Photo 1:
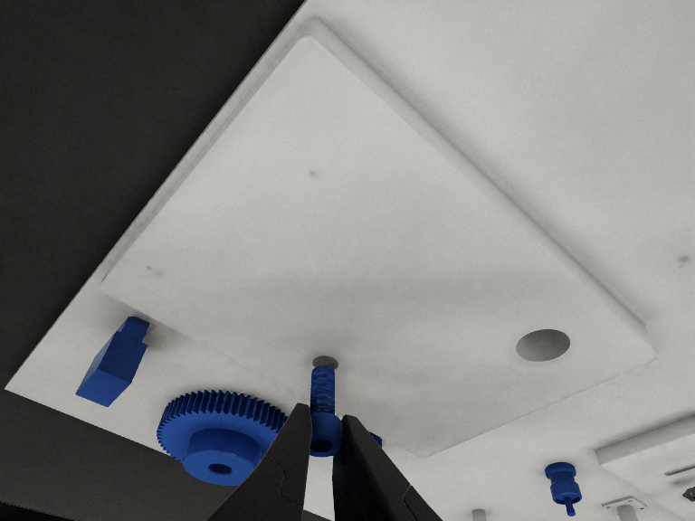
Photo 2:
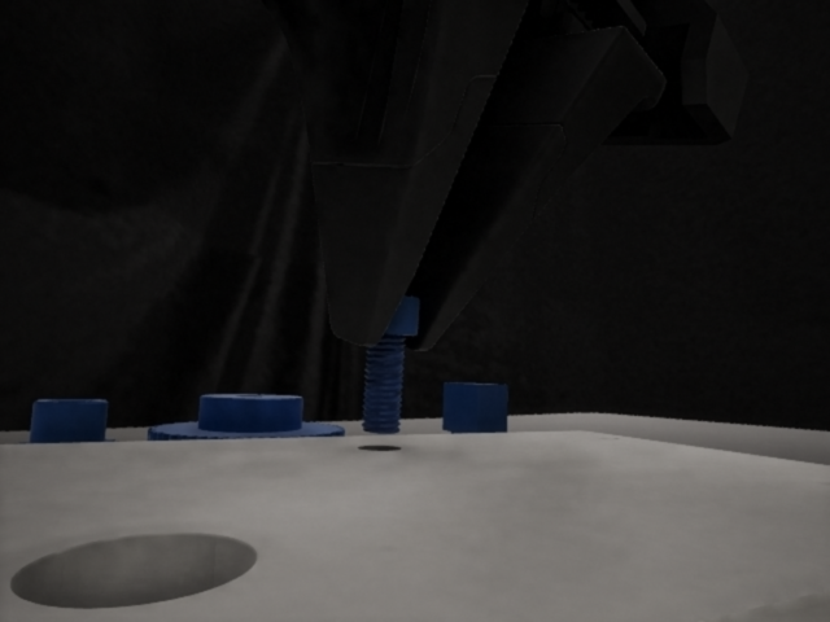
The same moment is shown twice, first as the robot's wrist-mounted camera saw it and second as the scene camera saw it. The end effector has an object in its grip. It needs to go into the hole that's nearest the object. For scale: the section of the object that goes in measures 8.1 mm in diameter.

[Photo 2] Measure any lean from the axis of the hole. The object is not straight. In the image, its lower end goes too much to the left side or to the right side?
left
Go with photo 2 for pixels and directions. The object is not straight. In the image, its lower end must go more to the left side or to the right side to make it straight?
right
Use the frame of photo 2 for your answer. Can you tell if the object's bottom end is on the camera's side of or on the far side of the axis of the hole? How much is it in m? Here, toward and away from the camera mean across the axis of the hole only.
0.000 m
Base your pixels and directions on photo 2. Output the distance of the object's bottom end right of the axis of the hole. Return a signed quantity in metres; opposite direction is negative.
0.000
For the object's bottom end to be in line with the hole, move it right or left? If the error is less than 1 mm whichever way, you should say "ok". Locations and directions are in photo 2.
ok
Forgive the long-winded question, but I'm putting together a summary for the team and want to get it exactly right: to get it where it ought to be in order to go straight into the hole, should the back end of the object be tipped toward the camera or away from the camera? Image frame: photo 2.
Away
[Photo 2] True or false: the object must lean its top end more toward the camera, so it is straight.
False
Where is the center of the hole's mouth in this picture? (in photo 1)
(325, 364)
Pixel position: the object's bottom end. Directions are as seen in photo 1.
(323, 372)
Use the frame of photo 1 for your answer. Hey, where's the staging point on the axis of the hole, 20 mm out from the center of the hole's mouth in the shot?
(320, 415)
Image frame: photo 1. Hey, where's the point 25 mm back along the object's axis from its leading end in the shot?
(321, 436)
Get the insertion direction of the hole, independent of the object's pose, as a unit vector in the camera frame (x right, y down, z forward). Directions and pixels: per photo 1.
[0.06, -0.67, 0.74]
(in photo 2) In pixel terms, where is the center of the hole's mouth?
(379, 447)
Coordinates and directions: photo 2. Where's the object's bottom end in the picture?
(380, 429)
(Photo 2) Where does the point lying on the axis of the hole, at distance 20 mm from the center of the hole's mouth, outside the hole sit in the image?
(382, 351)
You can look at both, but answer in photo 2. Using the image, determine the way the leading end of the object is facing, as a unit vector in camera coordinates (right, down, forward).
[-0.07, 1.00, -0.02]
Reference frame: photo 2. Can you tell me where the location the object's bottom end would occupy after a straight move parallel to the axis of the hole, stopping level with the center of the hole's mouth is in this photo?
(380, 447)
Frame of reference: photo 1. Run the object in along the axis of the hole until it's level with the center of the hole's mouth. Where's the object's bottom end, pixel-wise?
(324, 364)
